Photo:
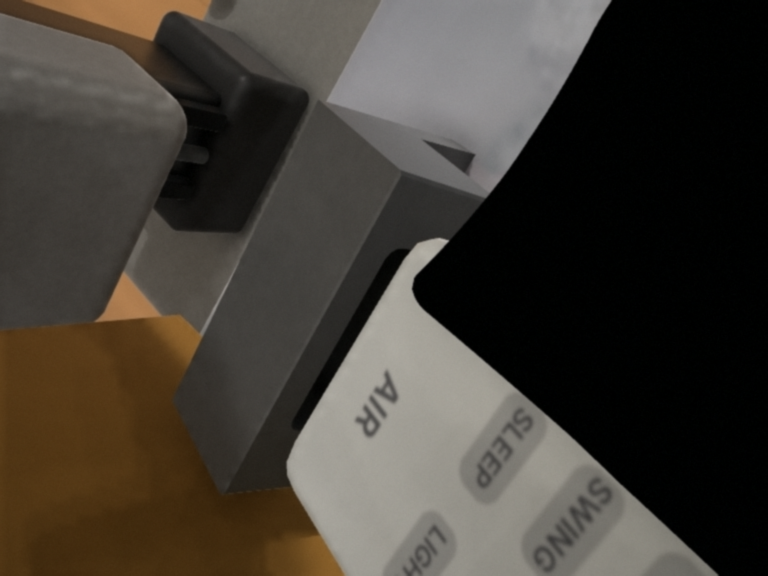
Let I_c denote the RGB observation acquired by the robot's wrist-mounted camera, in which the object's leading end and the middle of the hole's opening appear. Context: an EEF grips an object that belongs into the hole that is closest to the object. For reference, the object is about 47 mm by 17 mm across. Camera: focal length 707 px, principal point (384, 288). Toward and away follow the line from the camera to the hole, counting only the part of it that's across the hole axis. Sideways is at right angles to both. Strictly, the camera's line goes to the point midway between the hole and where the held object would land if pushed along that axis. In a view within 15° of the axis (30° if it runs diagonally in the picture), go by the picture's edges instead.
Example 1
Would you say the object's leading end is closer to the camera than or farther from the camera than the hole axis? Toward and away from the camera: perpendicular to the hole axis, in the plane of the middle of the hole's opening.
closer
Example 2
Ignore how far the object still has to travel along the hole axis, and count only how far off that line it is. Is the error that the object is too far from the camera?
No
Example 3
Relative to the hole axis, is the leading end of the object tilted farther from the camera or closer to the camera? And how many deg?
0°
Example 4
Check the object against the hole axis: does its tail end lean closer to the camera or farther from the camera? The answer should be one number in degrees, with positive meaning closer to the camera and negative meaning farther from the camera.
0
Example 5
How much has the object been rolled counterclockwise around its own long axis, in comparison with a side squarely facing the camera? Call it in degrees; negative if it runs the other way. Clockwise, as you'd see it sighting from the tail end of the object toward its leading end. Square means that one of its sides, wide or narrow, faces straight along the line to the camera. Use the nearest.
30
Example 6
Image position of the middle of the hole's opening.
(368, 346)
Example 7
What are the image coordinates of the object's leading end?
(377, 356)
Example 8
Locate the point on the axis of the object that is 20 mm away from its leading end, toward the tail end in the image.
(453, 447)
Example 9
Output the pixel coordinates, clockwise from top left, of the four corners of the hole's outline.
(392, 245), (452, 259), (348, 428), (286, 431)
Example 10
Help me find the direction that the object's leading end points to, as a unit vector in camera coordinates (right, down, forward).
[-0.54, -0.57, 0.62]
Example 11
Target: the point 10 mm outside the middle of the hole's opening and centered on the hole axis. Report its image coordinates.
(393, 376)
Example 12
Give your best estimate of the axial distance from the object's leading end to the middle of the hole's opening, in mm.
25.5
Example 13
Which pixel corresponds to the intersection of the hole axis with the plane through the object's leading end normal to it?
(437, 429)
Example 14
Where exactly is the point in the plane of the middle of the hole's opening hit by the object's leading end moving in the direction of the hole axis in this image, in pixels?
(303, 266)
